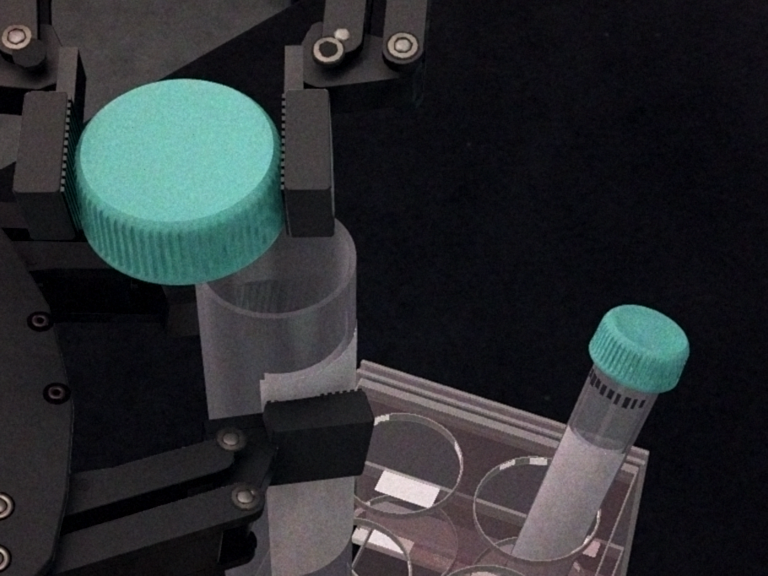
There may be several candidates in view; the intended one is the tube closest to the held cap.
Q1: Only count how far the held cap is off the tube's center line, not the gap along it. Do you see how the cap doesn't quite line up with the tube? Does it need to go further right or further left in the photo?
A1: It needs to go further right.
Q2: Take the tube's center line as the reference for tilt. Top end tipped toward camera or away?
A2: toward
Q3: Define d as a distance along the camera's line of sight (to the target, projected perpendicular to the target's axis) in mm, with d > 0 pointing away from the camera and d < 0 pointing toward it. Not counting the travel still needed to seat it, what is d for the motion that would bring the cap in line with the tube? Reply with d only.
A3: 1.1
